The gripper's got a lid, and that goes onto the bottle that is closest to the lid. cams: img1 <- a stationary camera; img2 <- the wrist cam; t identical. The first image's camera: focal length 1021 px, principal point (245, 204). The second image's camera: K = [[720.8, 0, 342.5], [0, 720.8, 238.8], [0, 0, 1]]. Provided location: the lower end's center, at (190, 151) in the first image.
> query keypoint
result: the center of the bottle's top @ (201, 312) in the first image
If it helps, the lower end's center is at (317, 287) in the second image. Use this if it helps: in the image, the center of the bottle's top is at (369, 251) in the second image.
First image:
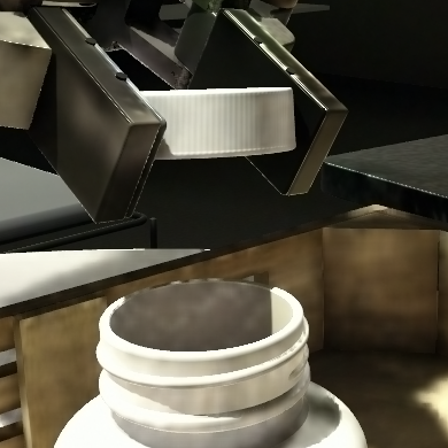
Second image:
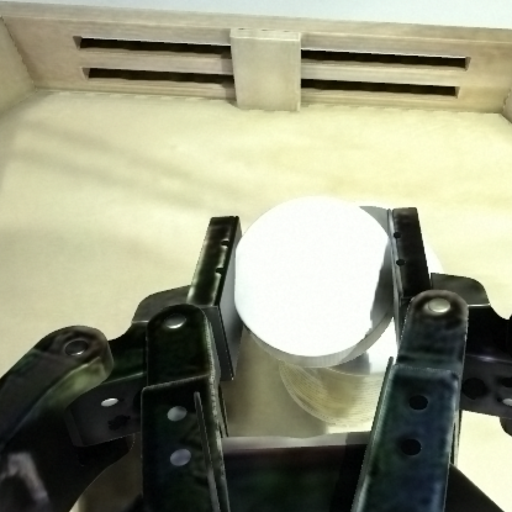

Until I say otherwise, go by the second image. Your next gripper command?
Tilt the lid's tail end 4.9° right and 7.4° farther from the camera, pivoting on its lower end. Move the lid 12.6 mm right and 23.7 mm farther from the camera. Then guide it straight on.
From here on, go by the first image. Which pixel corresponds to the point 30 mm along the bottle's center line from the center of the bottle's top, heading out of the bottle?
(193, 140)
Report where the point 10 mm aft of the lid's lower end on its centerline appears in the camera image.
(188, 98)
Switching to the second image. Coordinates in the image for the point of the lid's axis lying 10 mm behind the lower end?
(313, 274)
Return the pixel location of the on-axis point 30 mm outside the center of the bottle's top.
(379, 196)
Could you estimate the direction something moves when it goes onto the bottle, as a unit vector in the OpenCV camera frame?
[-0.06, 0.48, 0.88]
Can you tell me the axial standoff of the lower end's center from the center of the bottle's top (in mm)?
22.2
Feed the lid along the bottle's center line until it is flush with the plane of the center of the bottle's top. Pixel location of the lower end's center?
(315, 321)
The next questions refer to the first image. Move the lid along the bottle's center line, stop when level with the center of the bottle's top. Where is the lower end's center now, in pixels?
(195, 261)
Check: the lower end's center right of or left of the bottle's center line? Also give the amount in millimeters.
0.6 mm left
